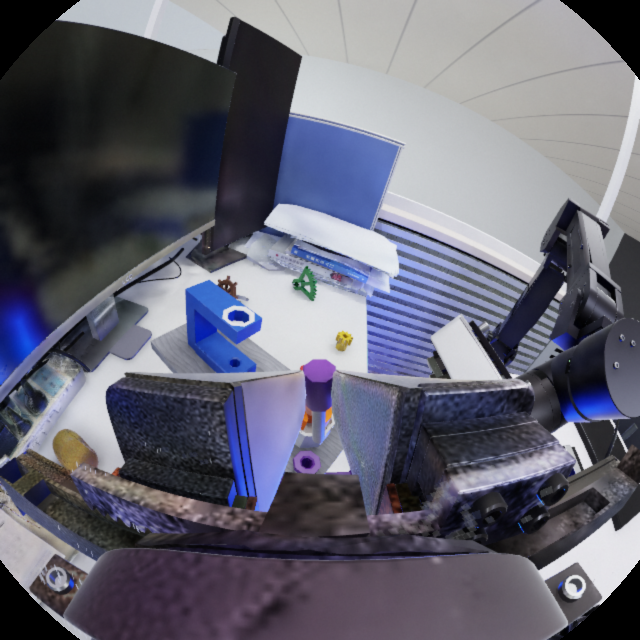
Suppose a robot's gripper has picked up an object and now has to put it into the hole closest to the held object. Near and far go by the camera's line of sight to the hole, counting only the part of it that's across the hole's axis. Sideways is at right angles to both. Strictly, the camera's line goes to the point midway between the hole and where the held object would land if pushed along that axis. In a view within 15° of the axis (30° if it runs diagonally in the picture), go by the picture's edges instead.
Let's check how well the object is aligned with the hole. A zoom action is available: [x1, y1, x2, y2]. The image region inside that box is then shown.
[270, 400, 370, 500]
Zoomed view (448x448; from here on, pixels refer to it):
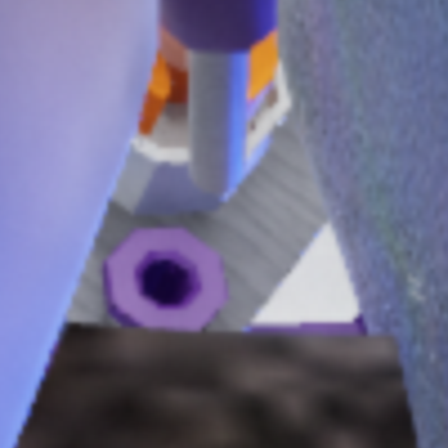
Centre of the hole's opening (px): [168, 279]
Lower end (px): [216, 182]
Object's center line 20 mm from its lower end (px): [218, 105]
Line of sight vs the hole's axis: 26 degrees
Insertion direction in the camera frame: [-0.26, 0.77, 0.58]
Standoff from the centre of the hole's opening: 30.0 mm
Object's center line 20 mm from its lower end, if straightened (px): [259, 107]
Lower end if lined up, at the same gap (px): [218, 193]
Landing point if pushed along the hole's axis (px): [166, 269]

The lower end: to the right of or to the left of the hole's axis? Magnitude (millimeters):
0.9 mm left

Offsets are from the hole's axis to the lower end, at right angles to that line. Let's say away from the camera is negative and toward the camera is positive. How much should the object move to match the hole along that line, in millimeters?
+1.4 mm

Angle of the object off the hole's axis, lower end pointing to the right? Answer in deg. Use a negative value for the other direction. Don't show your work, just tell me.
12

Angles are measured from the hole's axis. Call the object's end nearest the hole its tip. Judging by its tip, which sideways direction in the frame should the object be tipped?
Left

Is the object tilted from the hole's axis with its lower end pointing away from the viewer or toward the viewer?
Away
